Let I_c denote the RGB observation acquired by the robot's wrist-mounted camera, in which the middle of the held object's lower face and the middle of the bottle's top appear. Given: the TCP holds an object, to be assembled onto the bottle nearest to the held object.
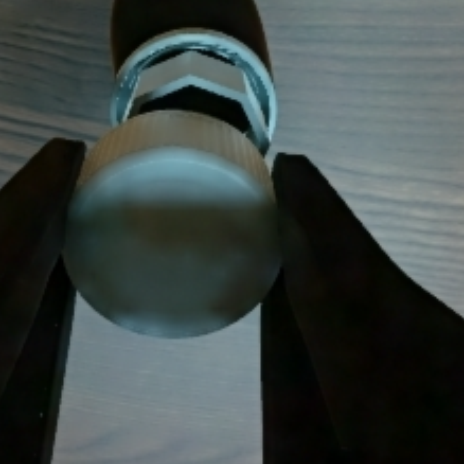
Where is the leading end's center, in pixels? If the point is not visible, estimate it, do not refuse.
(174, 203)
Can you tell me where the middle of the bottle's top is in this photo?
(192, 147)
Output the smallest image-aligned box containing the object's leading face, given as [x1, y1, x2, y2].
[75, 108, 274, 287]
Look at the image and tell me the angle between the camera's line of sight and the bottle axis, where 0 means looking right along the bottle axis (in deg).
26°
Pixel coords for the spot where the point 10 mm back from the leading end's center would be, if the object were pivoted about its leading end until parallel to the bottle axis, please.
(172, 240)
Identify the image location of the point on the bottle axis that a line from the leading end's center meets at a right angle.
(191, 173)
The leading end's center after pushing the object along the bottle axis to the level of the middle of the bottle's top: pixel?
(176, 176)
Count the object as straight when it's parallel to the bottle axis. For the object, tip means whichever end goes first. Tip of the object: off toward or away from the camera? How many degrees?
Away, 7°
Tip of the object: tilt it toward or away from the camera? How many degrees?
Toward, 7°
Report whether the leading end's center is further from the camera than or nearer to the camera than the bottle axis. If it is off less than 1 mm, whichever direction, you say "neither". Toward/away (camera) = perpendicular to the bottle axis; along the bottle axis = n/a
Further
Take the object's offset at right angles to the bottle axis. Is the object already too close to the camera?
No
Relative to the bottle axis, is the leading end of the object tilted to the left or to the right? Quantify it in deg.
0°
